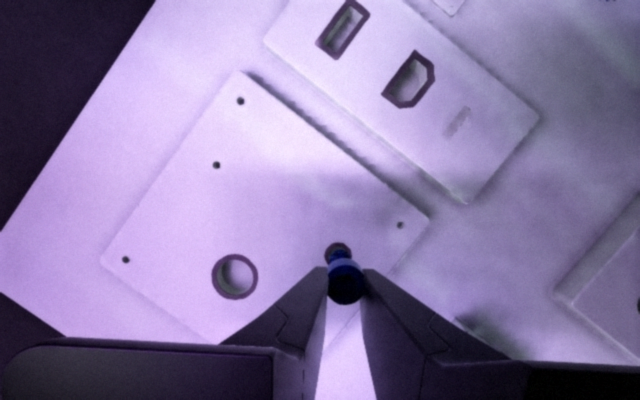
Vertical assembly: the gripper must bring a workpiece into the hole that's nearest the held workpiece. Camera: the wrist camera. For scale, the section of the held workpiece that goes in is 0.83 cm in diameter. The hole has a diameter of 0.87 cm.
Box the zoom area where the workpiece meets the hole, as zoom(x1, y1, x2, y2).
zoom(280, 210, 380, 310)
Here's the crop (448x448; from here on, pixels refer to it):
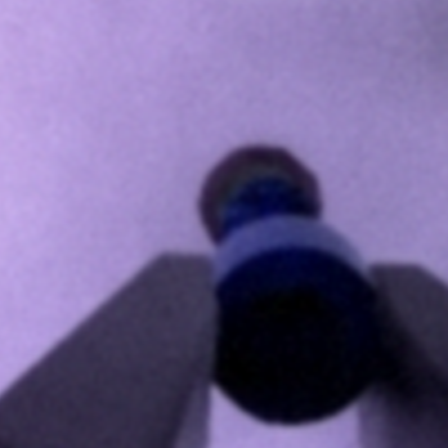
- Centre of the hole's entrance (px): (260, 206)
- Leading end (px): (270, 221)
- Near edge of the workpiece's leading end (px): (260, 175)
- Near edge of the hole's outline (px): (252, 165)
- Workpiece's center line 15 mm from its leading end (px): (281, 276)
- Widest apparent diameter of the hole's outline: 86 px
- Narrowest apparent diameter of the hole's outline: 83 px
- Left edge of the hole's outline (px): (218, 215)
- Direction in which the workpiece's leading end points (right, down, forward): [0.01, -0.10, 0.99]
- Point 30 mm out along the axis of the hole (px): (281, 312)
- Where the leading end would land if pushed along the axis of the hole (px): (257, 161)
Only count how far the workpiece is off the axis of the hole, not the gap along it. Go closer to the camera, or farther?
Farther.
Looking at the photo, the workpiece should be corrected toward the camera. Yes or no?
No
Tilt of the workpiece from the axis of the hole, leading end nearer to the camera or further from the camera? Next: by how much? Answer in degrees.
1 deg further
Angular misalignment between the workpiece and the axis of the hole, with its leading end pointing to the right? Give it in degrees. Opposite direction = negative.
0
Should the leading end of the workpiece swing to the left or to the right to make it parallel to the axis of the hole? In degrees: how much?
0 deg
